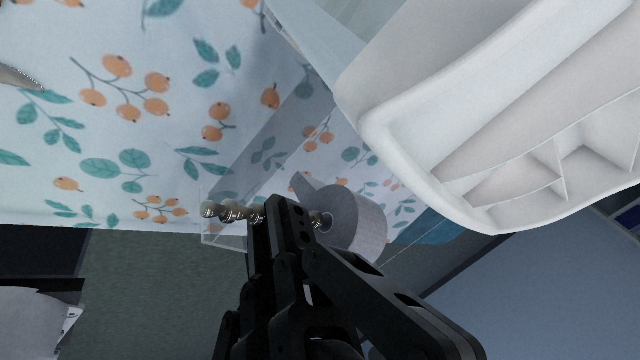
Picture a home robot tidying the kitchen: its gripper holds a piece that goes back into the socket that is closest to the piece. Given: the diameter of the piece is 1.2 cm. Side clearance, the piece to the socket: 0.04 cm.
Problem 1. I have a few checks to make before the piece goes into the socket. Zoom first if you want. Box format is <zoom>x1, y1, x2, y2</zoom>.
<zoom>270, 170, 370, 270</zoom>
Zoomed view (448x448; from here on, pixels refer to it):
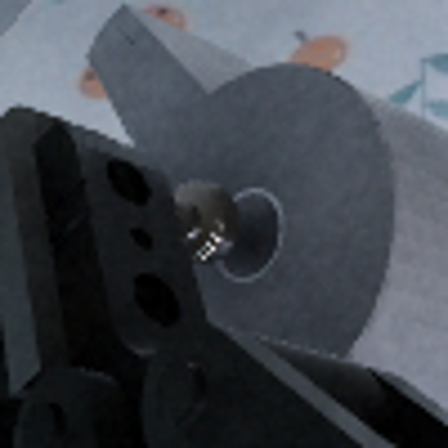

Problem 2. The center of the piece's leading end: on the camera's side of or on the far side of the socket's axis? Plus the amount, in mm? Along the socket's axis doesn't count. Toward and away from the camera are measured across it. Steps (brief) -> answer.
Leading end at [213, 224], socket at [247, 234]
Gap along the axis ≈ 3.2 mm
Pushed straight in, it lands at [228, 229]
Its miss has a component of 20.0 px away from the camera
Scale that way ≈ 4.71 px/mm
Offset = 20.0 / 4.71 = 4.2 mm
=> Far side, 4.2 mm
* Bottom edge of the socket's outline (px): [234, 276]
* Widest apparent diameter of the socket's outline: 86 px
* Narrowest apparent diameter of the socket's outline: 61 px
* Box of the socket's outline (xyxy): [216, 193, 280, 277]
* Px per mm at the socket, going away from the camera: 4.8
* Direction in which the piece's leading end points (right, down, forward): [0.66, 0.18, 0.73]
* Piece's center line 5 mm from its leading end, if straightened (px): [190, 216]
